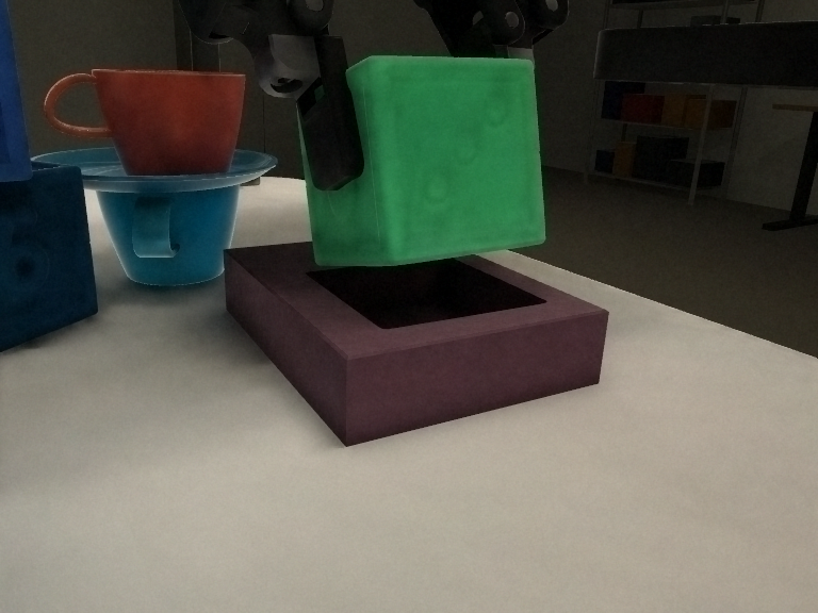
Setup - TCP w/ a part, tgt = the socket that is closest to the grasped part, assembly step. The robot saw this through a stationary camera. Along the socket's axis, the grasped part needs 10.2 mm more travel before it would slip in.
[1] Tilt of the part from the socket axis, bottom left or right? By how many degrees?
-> right, 9°
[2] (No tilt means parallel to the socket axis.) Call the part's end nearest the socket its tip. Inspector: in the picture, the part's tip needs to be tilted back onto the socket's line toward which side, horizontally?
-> Left
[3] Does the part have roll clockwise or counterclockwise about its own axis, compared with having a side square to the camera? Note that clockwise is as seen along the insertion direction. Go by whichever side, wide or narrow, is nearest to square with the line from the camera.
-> counterclockwise
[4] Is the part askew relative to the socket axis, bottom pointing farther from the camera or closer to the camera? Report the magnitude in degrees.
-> closer, 12°
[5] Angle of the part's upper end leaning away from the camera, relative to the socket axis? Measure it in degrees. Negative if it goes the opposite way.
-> +12
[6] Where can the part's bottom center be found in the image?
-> (425, 255)
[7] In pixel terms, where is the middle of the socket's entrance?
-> (421, 286)
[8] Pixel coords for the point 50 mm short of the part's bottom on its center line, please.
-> (407, 91)
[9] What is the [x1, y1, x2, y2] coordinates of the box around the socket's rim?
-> [303, 255, 551, 330]
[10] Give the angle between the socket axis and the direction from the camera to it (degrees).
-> 72°
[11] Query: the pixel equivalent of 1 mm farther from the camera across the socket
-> 0.9
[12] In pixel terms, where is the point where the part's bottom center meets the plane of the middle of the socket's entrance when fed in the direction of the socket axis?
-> (424, 286)
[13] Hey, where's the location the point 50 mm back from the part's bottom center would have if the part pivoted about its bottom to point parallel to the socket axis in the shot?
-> (433, 87)
